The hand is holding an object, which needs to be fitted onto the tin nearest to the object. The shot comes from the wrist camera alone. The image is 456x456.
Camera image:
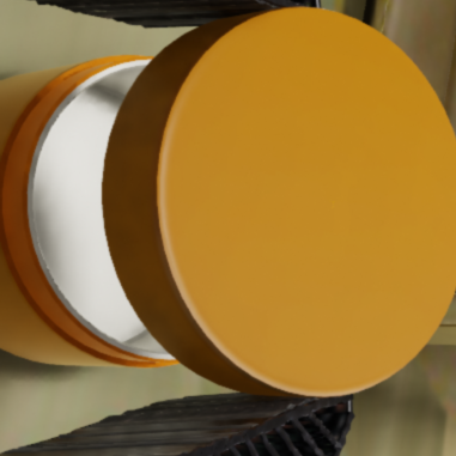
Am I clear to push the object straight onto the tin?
Not yet. Shift the object 1 mm toward the top of the picture and 15 mm to the far side. Then push it straight on.

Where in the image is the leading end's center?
(278, 206)

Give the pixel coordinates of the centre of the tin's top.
(175, 210)

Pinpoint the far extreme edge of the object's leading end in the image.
(416, 195)

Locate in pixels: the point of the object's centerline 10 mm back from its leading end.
(328, 203)

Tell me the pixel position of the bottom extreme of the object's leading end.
(298, 392)

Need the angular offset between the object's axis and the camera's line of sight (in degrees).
39°

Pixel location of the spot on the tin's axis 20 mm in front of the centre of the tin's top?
(255, 203)

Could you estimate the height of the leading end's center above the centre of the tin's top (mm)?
44 mm

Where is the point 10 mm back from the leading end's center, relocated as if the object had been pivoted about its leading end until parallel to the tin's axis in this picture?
(327, 202)

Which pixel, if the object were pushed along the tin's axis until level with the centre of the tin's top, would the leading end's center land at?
(90, 221)

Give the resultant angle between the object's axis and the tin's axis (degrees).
1°

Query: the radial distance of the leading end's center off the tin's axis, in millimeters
15 mm
